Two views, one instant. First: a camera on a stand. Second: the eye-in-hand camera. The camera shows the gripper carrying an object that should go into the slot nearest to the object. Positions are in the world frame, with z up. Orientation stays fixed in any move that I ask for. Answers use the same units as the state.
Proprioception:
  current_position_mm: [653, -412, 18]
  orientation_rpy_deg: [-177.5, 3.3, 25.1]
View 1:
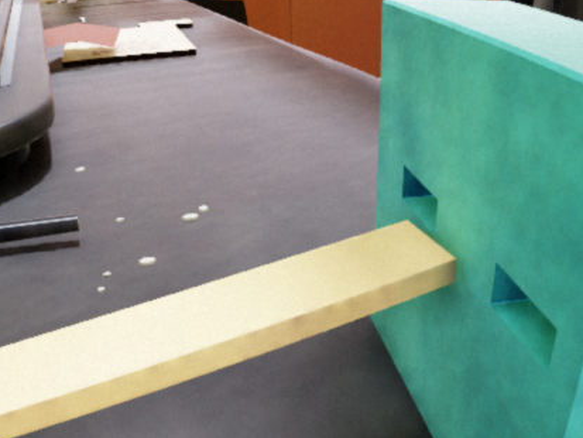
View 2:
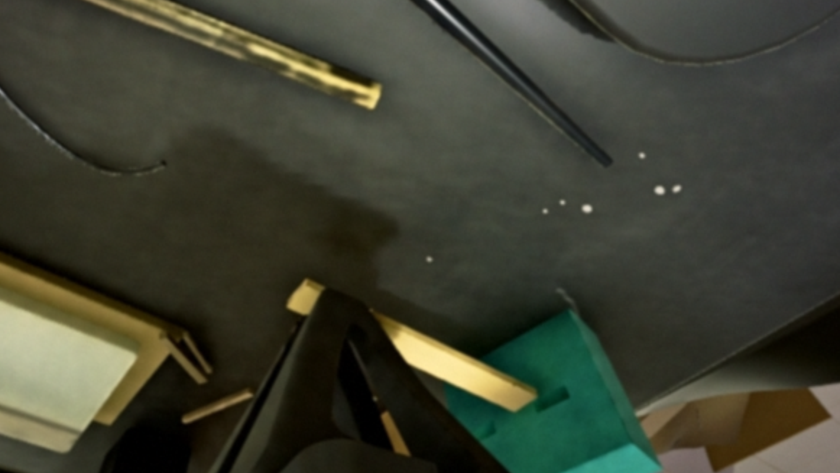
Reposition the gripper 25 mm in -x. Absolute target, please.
[628, -412, 18]
